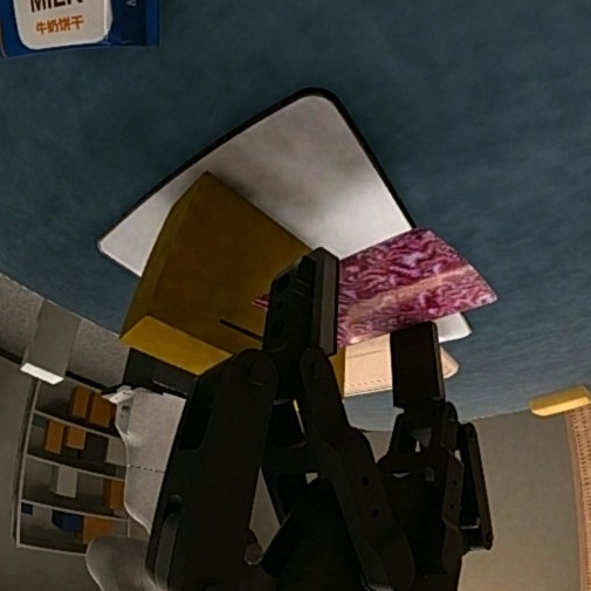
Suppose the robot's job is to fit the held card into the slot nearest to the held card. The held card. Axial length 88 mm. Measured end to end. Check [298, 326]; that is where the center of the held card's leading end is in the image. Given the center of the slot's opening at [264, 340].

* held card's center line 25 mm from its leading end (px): [334, 312]
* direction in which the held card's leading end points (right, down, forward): [-0.77, 0.24, 0.59]
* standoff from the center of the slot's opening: 28.8 mm
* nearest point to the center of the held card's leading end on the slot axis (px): [301, 325]
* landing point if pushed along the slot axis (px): [260, 341]
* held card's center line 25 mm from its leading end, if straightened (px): [337, 310]
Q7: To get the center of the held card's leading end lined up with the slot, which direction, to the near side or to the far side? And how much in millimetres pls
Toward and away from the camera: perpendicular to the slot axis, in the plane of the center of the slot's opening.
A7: 2.9 mm to the far side
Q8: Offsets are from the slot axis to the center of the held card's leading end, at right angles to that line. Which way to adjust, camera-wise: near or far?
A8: Far.
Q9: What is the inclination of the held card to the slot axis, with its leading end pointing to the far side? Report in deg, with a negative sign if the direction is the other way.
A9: 6
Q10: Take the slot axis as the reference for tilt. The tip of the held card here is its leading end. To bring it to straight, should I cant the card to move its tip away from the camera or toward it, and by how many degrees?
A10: Tip toward the camera, 6°
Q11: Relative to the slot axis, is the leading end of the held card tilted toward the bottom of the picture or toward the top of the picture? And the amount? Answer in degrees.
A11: 1° up
